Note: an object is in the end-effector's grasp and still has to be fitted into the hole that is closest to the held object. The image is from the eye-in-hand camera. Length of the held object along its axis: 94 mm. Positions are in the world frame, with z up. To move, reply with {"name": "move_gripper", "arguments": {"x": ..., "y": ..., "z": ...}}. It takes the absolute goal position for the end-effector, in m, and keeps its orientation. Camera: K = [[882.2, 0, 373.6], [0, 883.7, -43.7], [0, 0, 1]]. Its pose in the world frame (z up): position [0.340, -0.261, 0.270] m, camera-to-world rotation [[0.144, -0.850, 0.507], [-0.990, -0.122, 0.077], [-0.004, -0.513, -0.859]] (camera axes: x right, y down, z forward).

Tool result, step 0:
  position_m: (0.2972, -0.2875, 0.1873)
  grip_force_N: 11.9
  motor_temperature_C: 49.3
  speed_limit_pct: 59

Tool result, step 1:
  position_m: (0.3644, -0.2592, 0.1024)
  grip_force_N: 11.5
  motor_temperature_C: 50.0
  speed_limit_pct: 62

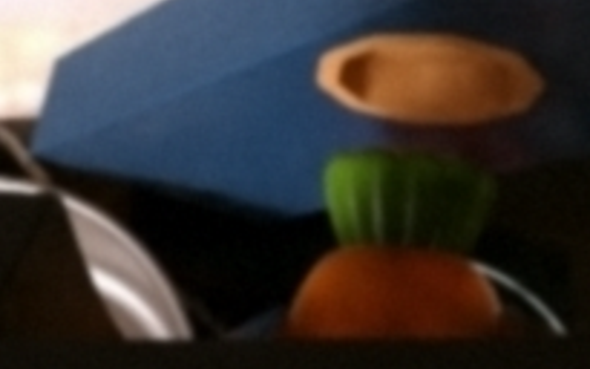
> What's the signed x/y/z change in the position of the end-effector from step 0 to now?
(0.0672, 0.0283, -0.0849)
